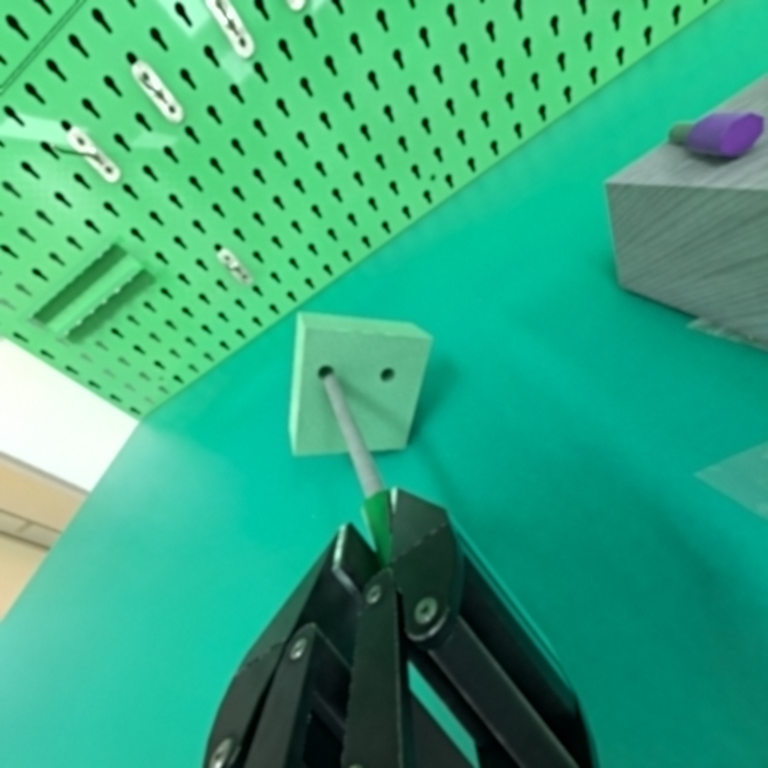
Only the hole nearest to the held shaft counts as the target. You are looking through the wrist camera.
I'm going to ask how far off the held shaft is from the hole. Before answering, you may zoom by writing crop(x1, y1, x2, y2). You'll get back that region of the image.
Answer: crop(280, 310, 380, 410)
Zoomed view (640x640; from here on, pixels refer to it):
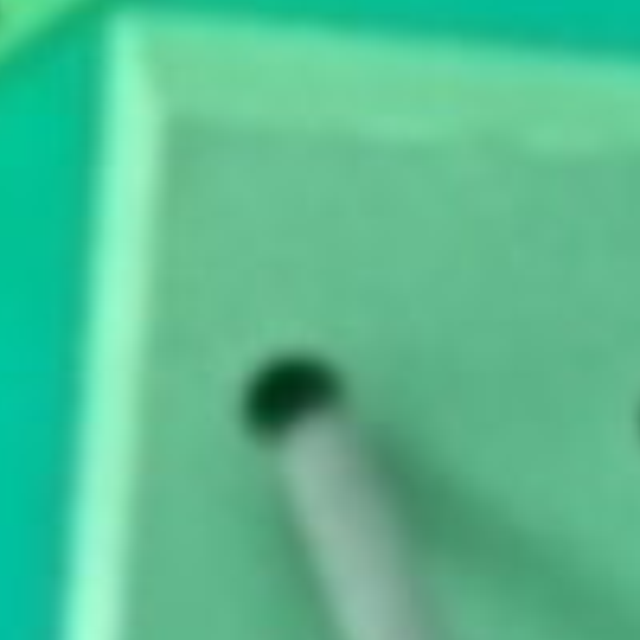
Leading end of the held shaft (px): (317, 437)
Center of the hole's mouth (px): (295, 404)
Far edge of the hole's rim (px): (316, 449)
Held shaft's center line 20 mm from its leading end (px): (365, 553)
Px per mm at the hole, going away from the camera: 9.3
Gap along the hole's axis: 4.8 mm
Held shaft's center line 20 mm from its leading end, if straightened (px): (361, 532)
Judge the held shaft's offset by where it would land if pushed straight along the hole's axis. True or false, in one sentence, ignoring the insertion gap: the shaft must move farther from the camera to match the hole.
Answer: False, it must not move farther from the camera.
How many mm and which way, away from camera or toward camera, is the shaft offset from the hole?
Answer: 1.8 mm away from the camera.
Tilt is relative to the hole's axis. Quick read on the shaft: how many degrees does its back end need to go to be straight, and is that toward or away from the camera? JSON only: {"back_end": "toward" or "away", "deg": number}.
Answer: {"back_end": "toward", "deg": 6}
